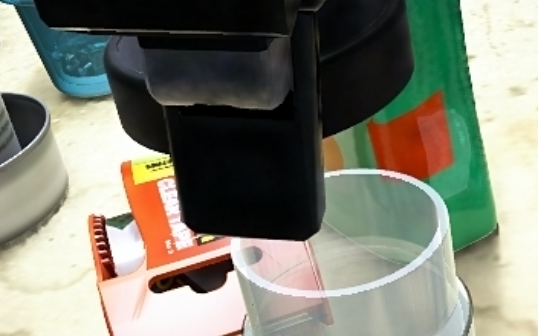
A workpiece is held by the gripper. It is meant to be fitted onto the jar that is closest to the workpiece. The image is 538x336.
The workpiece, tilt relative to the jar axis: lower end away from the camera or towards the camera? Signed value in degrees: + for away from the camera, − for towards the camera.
-1
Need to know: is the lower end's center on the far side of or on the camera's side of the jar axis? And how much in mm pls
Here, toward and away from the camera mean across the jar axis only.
Far side, 1.5 mm
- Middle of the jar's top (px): (338, 227)
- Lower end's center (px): (266, 84)
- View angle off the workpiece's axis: 66 deg
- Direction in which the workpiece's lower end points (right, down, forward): [0.18, 0.84, 0.51]
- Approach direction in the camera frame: [0.17, 0.84, 0.52]
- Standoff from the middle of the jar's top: 30.9 mm
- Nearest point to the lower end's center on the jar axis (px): (309, 79)
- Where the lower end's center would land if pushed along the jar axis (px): (298, 230)
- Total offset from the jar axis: 7.5 mm
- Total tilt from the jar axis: 1 deg
